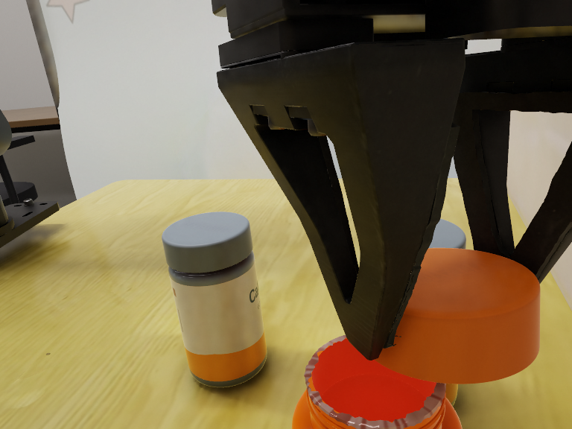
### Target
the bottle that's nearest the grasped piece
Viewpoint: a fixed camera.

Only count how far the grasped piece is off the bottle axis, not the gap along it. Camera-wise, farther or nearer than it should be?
Farther

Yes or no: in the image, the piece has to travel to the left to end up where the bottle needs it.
Yes

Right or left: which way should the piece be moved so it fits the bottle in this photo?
left

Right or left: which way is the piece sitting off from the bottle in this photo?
right

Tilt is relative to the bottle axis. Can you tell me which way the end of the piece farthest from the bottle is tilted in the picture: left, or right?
Left

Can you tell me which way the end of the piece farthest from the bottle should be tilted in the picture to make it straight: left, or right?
Right

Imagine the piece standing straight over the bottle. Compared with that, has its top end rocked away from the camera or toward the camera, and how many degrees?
Away from the camera, 6.8 degrees.

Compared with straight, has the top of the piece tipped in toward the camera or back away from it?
It has tipped 6.8 degrees back away from the camera.

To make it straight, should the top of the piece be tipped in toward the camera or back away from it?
It should be tipped 6.8 degrees in toward the camera.
